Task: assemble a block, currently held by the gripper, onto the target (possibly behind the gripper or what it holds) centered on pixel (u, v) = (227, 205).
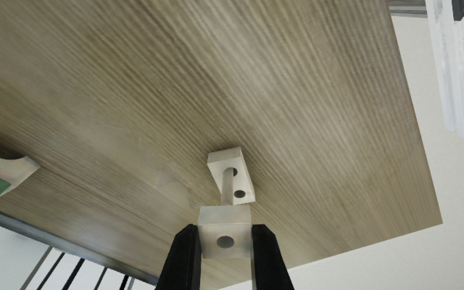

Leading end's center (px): x=226, y=222
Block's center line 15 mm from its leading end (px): x=225, y=242
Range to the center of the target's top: 14.9 cm
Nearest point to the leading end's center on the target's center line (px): x=226, y=225
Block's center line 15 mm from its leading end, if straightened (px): x=225, y=245
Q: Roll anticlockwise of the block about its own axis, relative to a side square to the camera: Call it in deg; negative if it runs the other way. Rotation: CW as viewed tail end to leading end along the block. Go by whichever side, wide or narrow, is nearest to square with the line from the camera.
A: 4
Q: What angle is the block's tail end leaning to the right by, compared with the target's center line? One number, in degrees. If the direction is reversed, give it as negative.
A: 0
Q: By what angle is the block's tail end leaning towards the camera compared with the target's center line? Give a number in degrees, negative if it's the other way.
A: 11
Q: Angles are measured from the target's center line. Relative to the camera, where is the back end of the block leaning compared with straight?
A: Toward the camera
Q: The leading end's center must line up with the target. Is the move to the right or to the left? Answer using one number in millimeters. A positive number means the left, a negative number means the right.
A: 0
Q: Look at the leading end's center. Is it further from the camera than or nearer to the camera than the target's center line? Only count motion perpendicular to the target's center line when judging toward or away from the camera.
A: Nearer
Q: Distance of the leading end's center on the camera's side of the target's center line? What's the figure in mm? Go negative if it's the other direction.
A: 4
